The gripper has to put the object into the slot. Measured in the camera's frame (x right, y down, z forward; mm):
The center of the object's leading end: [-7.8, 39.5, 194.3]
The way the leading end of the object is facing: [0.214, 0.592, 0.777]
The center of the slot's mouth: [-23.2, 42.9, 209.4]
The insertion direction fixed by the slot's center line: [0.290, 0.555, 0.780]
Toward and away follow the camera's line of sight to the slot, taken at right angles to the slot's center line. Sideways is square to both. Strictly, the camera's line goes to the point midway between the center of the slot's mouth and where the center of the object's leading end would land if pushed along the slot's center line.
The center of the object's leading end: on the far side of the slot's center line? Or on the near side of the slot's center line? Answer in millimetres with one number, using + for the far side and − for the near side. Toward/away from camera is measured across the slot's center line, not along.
-16.7
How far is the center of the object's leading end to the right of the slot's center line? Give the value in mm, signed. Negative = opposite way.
+10.7
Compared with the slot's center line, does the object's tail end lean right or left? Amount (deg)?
Right, 5 degrees
